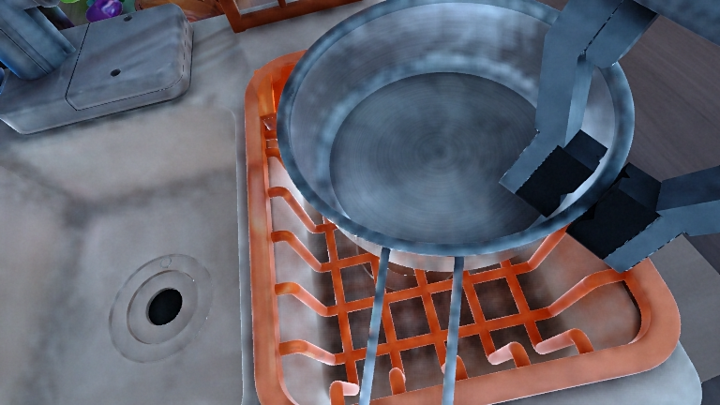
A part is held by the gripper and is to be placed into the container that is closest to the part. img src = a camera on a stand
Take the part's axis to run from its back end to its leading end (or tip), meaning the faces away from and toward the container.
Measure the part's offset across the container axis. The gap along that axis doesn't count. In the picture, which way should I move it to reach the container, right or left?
left
